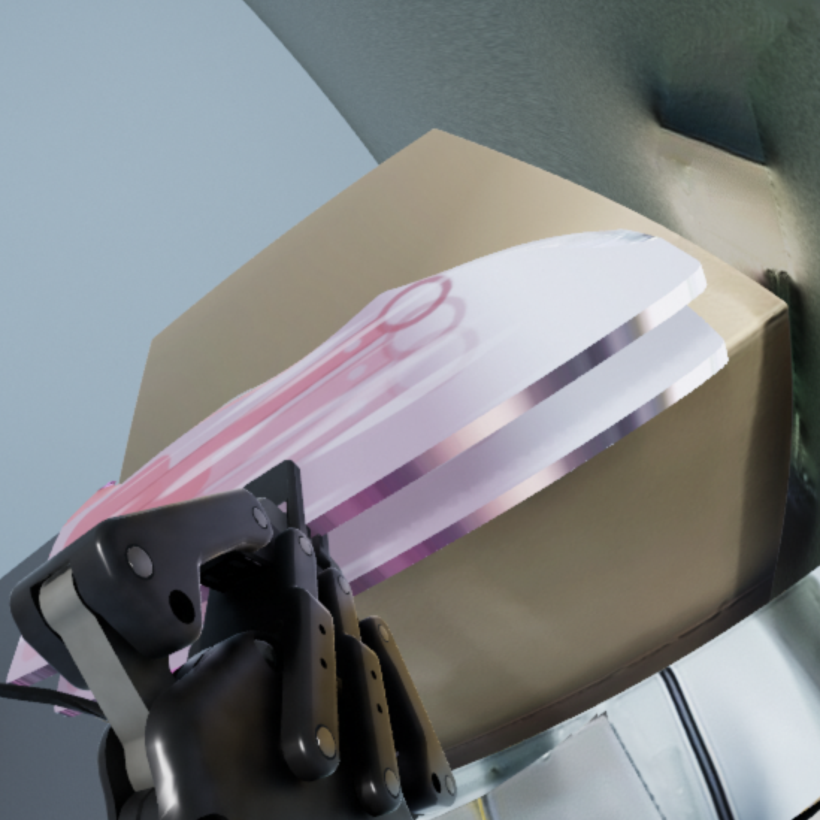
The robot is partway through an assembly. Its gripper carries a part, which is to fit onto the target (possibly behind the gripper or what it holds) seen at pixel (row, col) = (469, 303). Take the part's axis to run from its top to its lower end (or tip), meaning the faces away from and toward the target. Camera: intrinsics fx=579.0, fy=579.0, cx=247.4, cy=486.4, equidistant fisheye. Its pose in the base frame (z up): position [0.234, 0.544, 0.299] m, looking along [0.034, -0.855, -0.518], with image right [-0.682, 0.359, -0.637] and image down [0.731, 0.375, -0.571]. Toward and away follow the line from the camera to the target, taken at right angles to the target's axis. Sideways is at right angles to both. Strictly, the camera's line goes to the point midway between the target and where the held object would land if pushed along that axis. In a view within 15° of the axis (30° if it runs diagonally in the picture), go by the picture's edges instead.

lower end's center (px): (277, 446)
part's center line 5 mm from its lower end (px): (268, 438)
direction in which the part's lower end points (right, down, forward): [0.64, 0.62, 0.46]

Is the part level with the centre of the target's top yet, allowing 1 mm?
no
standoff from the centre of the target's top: 16 mm
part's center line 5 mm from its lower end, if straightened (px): (268, 438)
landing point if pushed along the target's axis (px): (301, 471)

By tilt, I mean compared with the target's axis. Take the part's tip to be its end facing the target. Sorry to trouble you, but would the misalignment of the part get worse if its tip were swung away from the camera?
No

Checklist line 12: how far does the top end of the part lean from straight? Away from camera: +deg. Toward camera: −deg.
3.8°

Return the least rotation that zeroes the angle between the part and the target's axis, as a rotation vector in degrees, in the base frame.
[-4, 2, 0]

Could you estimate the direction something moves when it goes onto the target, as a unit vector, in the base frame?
[0.00, 0.00, -1.00]

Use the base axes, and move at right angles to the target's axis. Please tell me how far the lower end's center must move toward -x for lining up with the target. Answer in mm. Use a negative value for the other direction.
1

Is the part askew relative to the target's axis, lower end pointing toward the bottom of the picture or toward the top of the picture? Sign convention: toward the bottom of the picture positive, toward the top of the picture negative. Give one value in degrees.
1.5
